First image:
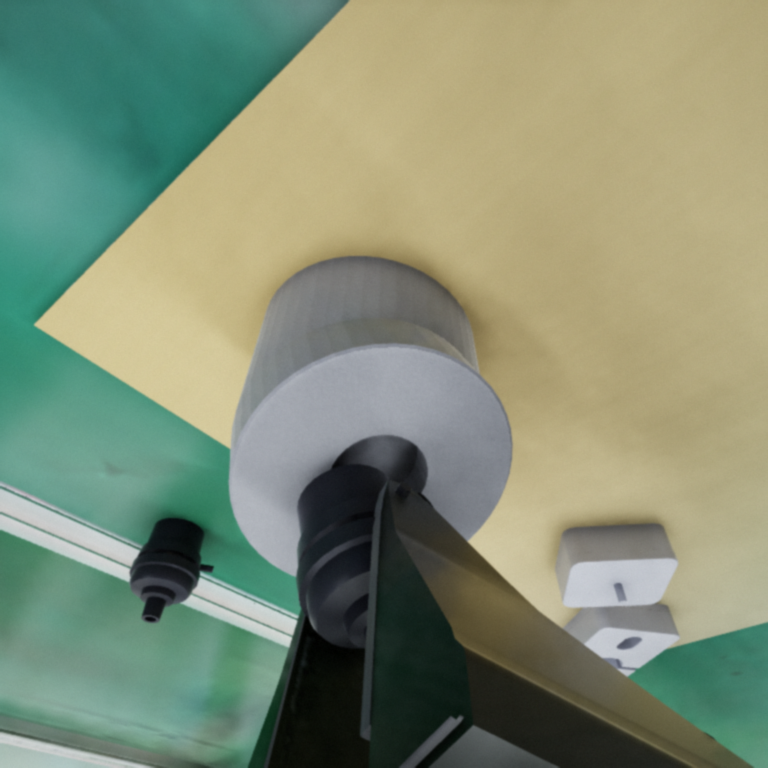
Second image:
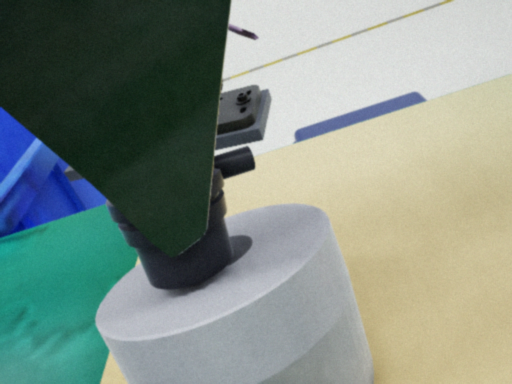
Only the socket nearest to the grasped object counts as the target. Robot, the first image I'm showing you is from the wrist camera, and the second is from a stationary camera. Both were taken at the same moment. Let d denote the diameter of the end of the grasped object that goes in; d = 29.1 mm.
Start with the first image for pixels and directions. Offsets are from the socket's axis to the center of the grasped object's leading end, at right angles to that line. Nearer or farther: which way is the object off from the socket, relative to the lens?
Farther
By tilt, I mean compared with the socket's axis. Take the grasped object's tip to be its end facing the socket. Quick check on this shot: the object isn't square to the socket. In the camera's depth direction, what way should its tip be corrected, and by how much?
Away from the camera, 8°
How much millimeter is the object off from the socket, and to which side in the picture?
11.0 mm to the left
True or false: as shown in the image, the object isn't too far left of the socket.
False
